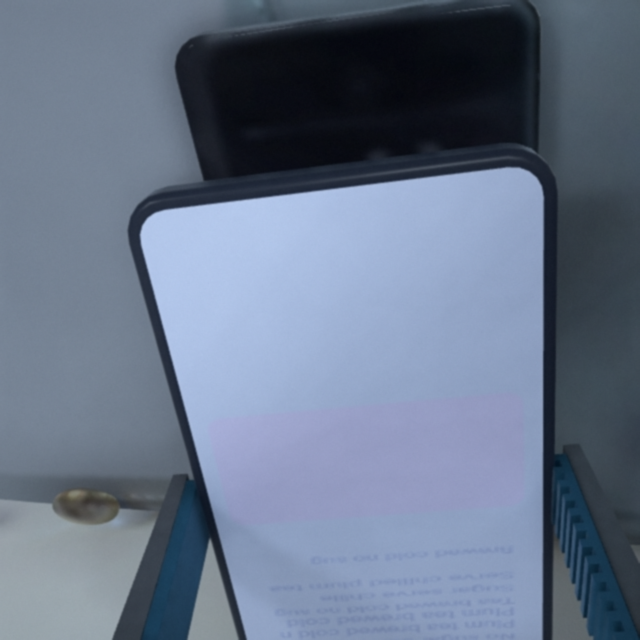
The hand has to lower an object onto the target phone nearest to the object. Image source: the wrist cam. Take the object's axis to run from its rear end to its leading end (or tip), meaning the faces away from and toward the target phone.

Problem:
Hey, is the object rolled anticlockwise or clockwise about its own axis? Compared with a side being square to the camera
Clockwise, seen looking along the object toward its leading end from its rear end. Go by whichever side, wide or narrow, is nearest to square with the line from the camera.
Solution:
anticlockwise
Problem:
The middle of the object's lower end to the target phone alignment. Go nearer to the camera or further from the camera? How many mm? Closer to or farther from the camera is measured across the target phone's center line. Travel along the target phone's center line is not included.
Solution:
nearer, 8.1 mm
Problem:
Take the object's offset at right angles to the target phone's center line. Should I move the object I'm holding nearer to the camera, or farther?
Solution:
I should move it nearer.
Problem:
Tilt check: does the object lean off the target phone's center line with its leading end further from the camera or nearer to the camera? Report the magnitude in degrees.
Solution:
further, 6 degrees
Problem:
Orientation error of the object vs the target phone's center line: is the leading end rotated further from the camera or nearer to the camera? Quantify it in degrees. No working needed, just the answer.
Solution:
further, 6 degrees
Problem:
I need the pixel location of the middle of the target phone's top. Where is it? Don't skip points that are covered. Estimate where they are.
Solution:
x=390, y=344
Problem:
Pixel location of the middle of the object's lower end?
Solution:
x=372, y=476
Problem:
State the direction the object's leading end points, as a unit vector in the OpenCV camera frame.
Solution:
[0.05, -0.44, 0.90]
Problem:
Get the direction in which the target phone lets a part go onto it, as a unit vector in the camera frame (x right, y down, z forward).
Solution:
[0.04, -0.54, 0.84]
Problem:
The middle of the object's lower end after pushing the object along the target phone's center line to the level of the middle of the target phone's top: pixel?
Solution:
x=368, y=368
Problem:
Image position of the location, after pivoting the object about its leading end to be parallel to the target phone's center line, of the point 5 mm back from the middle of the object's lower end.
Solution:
x=373, y=492
